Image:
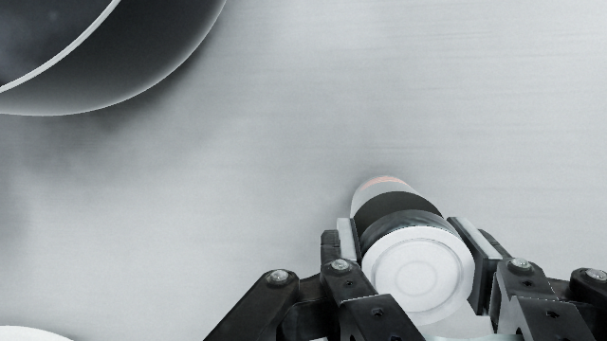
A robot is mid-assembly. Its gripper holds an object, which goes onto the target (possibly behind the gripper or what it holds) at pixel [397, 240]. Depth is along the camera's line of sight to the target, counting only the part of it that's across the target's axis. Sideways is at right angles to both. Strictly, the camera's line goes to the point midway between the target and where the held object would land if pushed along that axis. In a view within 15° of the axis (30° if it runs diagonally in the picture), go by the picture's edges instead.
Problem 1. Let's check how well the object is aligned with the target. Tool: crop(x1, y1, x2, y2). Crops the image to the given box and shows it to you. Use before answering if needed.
crop(260, 101, 500, 341)
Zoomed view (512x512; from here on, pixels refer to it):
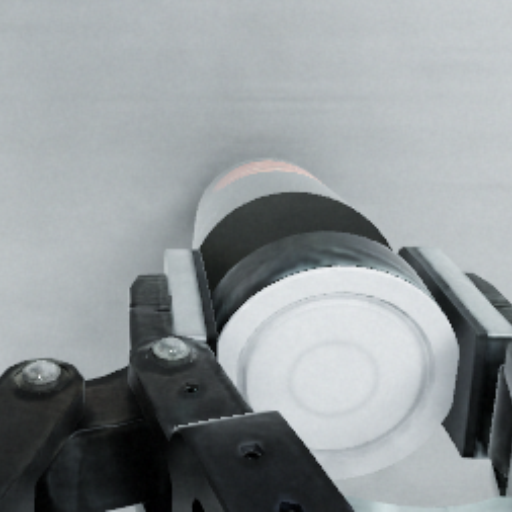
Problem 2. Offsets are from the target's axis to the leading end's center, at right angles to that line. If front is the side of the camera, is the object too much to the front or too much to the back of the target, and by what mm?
Too much to the back, 4.4 mm.
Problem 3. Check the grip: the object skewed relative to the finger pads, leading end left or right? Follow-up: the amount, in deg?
0 degrees
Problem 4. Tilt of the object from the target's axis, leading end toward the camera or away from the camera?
Toward
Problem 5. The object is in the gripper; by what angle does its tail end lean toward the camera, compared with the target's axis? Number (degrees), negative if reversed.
-18
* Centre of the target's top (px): (294, 297)
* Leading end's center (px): (315, 335)
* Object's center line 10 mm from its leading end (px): (329, 369)
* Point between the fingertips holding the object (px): (293, 289)
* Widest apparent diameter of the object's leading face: 234 px
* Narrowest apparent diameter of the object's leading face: 196 px
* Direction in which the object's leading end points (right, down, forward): [0.02, -0.34, 0.94]
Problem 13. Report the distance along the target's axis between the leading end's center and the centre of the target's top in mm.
Hard to tell when looking along the axis: probably 9 to 27 mm. A look from the side would settle it.
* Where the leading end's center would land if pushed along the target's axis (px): (307, 317)
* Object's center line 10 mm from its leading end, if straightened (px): (323, 353)
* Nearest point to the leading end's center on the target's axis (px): (301, 313)
